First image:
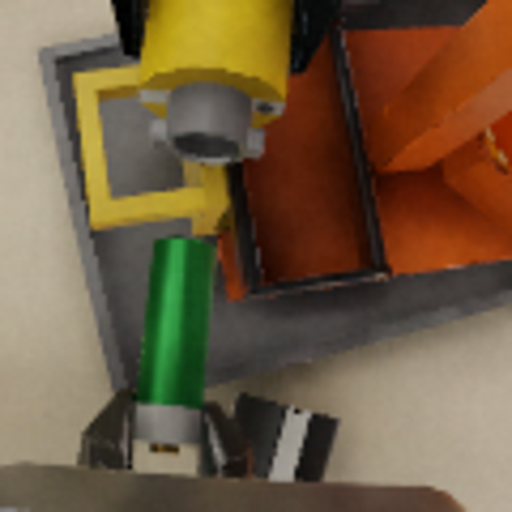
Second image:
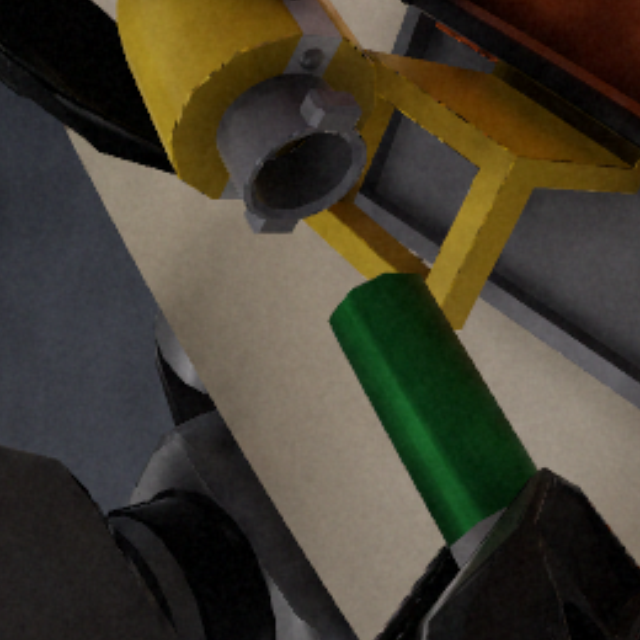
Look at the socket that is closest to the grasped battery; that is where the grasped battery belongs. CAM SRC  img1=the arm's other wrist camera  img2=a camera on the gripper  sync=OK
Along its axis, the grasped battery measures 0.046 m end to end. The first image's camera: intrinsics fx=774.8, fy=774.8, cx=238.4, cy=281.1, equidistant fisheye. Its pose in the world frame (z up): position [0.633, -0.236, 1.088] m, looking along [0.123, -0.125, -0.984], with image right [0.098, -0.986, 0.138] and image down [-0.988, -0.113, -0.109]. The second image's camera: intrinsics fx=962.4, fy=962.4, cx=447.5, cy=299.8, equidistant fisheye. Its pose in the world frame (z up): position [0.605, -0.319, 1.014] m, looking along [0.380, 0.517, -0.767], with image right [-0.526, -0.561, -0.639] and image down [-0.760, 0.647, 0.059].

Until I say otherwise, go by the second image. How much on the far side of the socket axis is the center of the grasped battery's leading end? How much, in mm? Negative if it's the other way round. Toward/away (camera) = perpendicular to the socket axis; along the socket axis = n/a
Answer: 3.1

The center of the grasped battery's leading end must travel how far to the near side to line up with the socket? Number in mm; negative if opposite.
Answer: 3.1

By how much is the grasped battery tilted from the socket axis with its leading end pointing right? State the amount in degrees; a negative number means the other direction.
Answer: 0.3

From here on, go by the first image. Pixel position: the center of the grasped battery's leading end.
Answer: (184, 244)

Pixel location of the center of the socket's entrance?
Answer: (205, 149)

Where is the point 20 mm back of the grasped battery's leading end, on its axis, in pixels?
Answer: (175, 333)

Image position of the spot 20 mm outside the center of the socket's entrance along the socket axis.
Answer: (196, 233)

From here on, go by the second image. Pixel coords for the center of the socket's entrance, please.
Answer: (306, 176)

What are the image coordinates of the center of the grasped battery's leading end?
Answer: (375, 302)

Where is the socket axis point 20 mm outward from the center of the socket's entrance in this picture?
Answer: (364, 279)

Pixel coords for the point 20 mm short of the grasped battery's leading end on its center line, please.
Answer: (442, 420)

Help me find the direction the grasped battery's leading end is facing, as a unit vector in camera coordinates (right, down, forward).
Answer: [-0.46, -0.76, 0.45]

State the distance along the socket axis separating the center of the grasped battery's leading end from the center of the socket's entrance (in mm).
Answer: 22.3

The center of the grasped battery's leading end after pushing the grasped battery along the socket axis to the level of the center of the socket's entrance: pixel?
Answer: (310, 188)

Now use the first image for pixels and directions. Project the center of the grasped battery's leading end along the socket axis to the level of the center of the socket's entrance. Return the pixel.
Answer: (195, 151)
